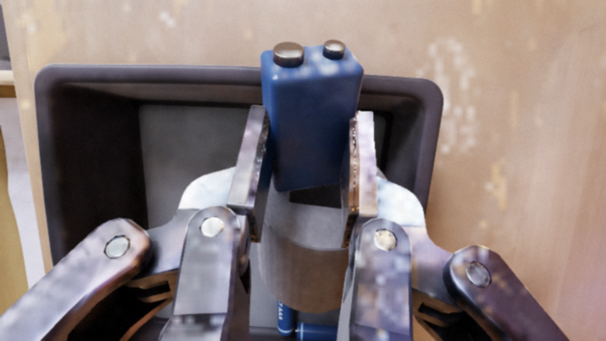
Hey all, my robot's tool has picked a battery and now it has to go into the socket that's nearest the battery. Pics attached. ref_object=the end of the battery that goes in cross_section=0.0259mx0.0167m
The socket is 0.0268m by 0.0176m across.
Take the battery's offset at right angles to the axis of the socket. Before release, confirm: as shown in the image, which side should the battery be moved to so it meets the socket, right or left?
Right
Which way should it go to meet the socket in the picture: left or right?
Right
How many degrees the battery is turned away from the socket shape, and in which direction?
20° counterclockwise
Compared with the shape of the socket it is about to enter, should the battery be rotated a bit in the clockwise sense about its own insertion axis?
Yes
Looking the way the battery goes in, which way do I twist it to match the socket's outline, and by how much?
Clockwise, 20°
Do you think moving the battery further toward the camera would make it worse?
No
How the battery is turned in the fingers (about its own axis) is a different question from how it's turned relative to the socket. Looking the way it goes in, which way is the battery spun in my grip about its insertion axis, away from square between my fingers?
Counterclockwise
